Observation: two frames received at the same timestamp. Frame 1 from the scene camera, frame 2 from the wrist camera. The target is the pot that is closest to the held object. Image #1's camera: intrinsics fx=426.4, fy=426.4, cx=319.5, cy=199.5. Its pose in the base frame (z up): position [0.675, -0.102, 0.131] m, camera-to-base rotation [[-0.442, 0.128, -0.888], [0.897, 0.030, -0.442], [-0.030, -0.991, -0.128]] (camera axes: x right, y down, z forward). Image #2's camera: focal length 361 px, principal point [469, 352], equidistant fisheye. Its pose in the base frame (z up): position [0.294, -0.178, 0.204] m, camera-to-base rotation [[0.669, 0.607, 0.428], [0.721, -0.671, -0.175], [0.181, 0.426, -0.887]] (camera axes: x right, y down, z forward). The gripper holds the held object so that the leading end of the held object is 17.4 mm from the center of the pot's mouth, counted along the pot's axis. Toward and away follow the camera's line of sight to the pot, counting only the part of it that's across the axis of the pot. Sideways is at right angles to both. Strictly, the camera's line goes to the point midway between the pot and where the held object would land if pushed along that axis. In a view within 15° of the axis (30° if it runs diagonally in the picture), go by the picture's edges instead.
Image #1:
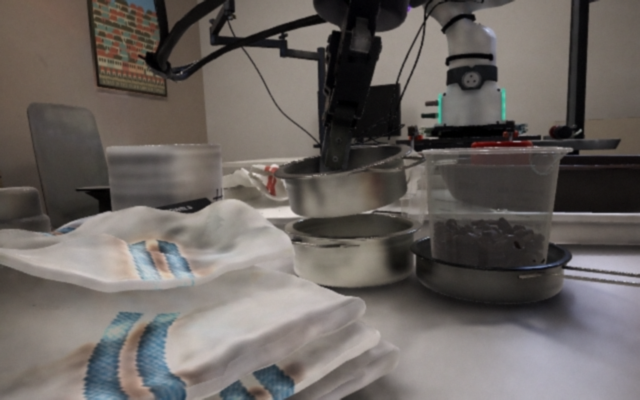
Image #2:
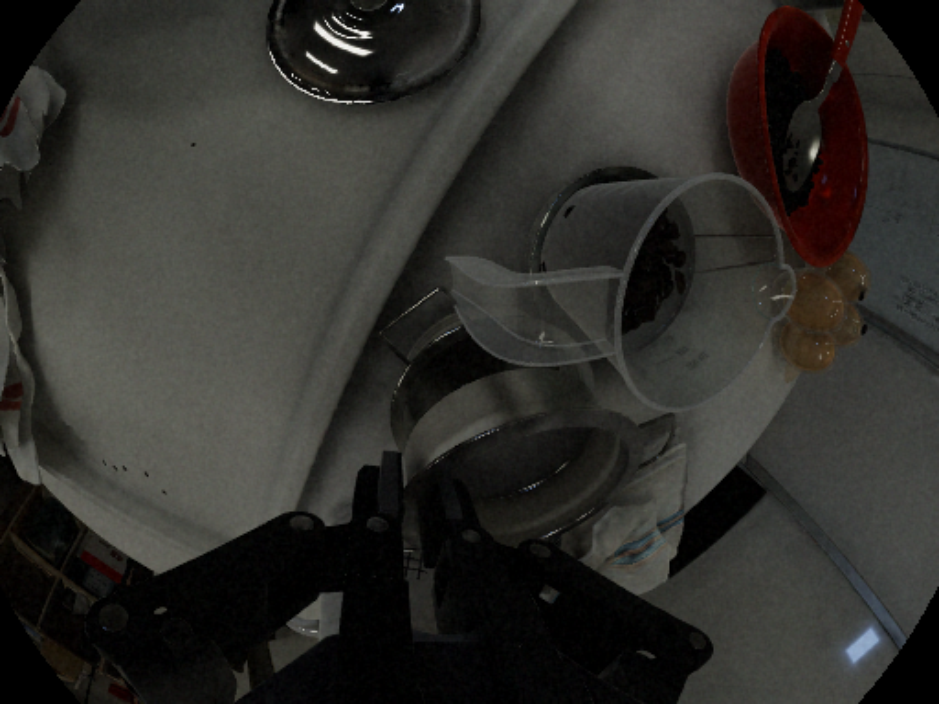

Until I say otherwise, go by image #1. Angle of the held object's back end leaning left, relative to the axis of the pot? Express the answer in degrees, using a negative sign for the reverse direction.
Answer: +9
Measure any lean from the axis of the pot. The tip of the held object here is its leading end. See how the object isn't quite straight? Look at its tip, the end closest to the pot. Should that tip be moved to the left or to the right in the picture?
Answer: Left
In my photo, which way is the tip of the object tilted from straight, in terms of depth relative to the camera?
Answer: Away from the camera
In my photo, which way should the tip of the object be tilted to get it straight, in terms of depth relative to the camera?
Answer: Toward the camera
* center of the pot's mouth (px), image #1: [352, 223]
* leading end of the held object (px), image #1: [348, 199]
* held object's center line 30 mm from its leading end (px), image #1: [341, 159]
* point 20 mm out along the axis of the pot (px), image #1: [351, 196]
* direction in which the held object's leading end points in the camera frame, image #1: [0.19, 0.95, 0.23]
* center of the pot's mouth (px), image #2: [498, 417]
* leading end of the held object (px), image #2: [504, 444]
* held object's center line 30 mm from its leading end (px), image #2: [527, 503]
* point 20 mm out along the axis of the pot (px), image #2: [510, 444]
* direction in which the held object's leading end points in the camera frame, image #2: [-0.22, -0.58, 0.78]
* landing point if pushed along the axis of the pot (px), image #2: [495, 420]
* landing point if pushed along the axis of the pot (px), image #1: [349, 223]
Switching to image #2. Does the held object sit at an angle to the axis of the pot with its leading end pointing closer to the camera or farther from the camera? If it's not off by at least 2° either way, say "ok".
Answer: closer
